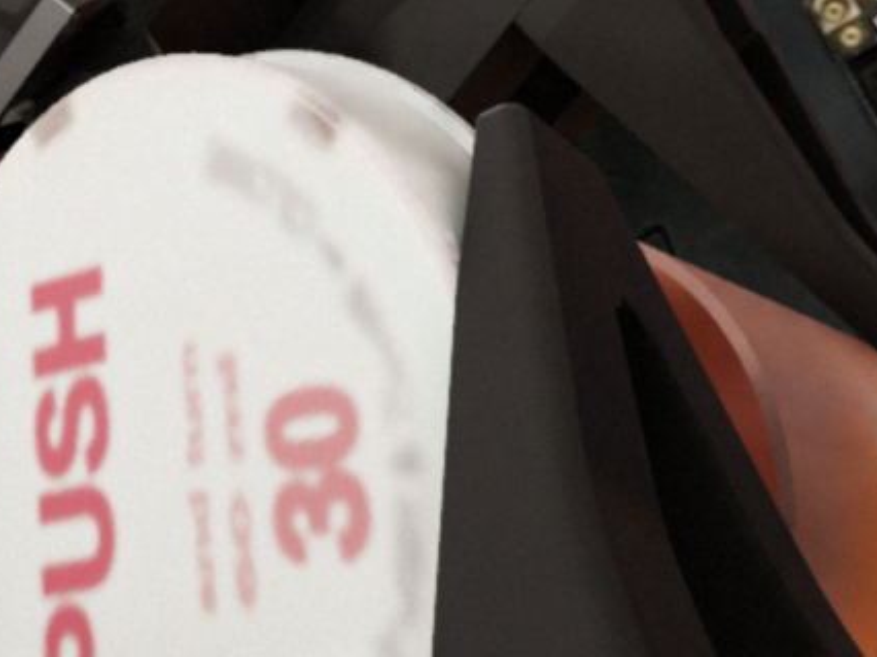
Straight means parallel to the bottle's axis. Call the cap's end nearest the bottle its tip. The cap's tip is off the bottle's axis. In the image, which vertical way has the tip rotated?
Up
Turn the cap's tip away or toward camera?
toward
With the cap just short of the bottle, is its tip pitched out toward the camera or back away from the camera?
Back away from the camera
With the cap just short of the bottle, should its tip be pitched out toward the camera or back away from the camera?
Out toward the camera
